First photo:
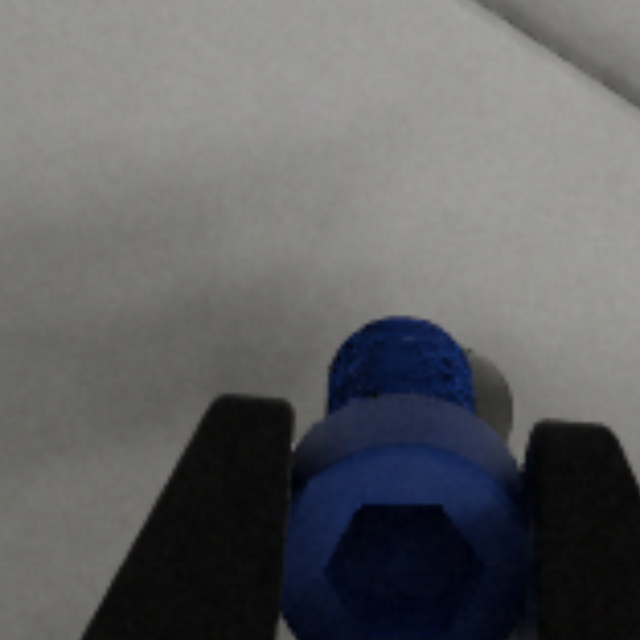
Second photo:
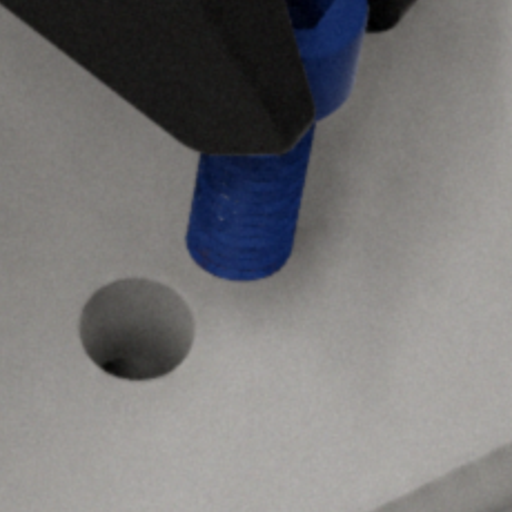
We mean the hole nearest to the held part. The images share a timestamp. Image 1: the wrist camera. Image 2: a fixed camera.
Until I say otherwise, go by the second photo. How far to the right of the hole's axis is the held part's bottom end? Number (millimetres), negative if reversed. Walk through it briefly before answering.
Leading end at [238, 246], hole at [137, 327]
Gap along the axis ≈ 9.9 mm
Pushed straight in, it lands at [232, 304]
Its miss has a component of 93.3 px to the right
Scale that way ≈ 12.62 px/mm
Offset = 93.3 / 12.62 = 7.4 mm
So: 7.4

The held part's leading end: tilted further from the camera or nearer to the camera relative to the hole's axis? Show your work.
If it were straight, the held part would be seen about 28° from end-on
It's seen about 43° from end-on
Its tail end leans 43 - 28 = 15° further from the camera, so its leading end points nearer to the camera
So: nearer

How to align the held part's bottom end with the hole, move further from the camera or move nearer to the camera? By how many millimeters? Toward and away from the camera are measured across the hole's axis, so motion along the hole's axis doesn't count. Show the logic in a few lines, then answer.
The second photo: leading end at [238, 246], hole at [137, 327]
The first photo: leading end at [399, 381], hole at [442, 419]
Let g be the gap along the axis, d the offset away from the second photo's camera, and s the offset to the right in the second photo
s ≈ 7.4 mm
In the second photo it looks 7.0 mm out along the axis: 0.46 g + 0.89 d - 0.01 s = 7.0
In the first photo it looks -3.3 mm out along the axis: 0.4 g - 0.3 d - 0.86 s = -3.3
Solving: g = 9.8 mm, d = 2.9 mm
So: nearer, 2.9 mm
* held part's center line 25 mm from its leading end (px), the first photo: [402, 543]
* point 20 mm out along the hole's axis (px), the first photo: [543, 521]
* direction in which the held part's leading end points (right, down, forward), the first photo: [-0.07, -0.30, 0.95]
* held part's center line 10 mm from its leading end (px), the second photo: [254, 160]
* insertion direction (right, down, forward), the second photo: [-0.08, 0.43, 0.90]
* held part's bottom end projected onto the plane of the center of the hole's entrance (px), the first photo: [356, 336]

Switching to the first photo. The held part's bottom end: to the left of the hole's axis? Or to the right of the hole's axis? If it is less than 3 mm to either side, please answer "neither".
left

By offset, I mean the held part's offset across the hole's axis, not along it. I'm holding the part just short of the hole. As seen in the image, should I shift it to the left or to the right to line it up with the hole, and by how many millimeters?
To the right, 5.4 mm
